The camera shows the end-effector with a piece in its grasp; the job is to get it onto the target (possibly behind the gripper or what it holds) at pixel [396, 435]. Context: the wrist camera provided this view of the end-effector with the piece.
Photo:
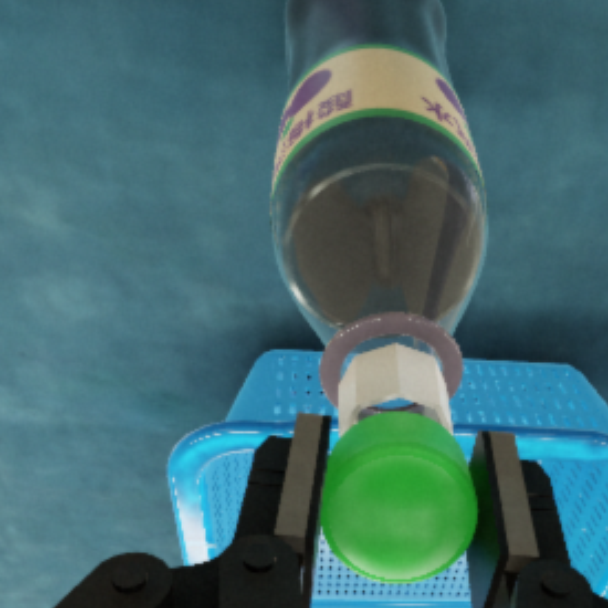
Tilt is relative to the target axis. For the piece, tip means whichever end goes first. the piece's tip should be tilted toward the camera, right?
yes

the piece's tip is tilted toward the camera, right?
no

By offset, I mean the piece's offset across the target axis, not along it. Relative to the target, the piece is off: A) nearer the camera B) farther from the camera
B

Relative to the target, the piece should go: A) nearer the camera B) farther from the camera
A

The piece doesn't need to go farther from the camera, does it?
No, it doesn't.
